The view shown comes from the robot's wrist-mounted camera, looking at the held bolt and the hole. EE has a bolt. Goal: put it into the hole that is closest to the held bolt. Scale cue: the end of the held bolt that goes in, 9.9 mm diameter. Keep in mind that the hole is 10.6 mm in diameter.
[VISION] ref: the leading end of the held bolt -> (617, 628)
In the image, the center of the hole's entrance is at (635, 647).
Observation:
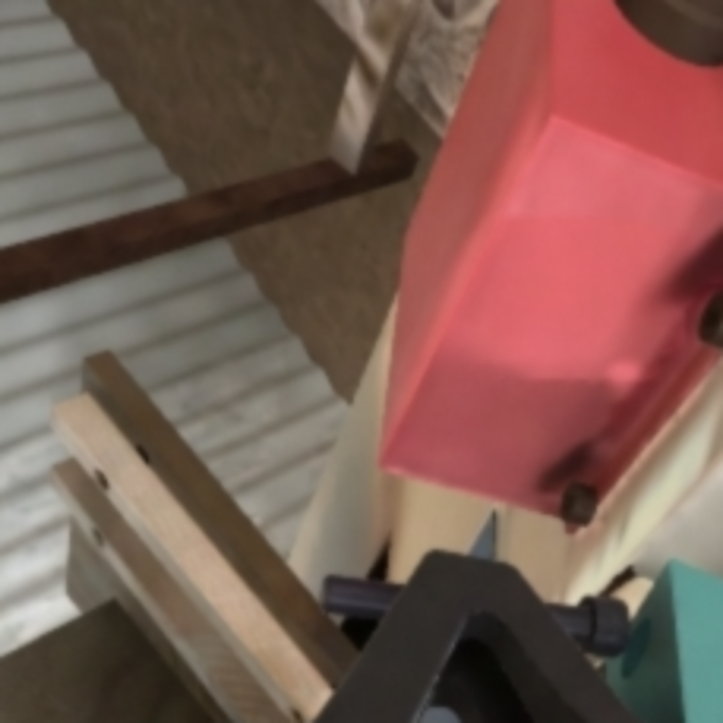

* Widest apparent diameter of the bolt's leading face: 61 px
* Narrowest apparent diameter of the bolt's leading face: 26 px
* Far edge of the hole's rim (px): (627, 644)
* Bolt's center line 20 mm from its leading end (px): (502, 614)
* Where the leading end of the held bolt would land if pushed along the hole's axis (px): (638, 636)
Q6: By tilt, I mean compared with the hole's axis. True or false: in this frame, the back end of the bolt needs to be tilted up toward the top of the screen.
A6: True
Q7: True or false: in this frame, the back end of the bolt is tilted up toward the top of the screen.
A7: False
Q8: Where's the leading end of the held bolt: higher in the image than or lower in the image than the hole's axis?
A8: Higher
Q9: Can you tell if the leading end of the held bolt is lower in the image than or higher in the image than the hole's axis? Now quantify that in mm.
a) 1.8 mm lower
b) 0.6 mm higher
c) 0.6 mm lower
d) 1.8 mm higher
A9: d
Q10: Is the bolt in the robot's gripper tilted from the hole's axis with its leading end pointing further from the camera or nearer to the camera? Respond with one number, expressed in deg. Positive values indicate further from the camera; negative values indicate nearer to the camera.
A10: 11
